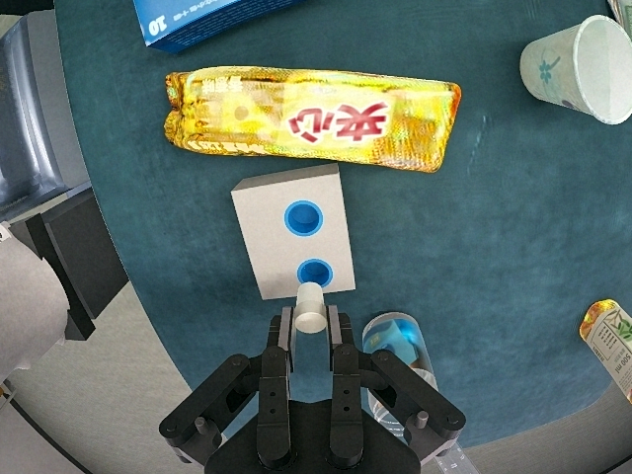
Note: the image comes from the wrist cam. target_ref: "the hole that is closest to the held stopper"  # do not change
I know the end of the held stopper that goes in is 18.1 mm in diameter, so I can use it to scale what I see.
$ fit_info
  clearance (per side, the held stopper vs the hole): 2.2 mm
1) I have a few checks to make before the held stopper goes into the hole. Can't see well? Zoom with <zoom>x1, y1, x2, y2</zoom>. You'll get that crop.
<zoom>230, 250, 350, 370</zoom>
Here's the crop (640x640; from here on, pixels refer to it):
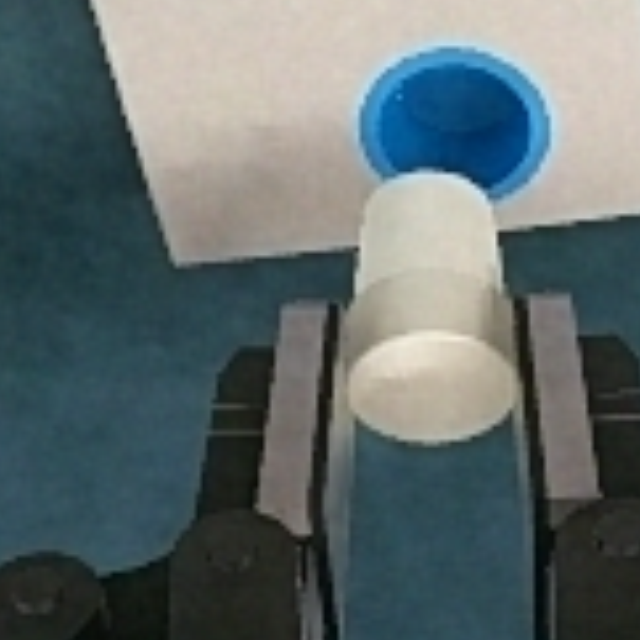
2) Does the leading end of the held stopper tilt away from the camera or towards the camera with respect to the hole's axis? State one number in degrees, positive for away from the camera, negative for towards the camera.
-10
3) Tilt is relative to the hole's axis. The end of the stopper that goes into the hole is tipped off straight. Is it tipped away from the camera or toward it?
toward
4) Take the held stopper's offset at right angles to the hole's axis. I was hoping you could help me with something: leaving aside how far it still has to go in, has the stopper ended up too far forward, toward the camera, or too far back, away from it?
forward
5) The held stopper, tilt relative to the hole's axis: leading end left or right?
left
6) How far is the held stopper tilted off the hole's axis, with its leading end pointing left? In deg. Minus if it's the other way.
5
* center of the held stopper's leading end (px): [428, 213]
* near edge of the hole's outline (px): [460, 64]
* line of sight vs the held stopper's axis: 45 deg
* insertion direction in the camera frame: [0.04, -0.43, 0.90]
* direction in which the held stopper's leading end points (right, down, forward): [-0.03, -0.58, 0.81]
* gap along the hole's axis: 31.0 mm
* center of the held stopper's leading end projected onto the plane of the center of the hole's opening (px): [440, 91]
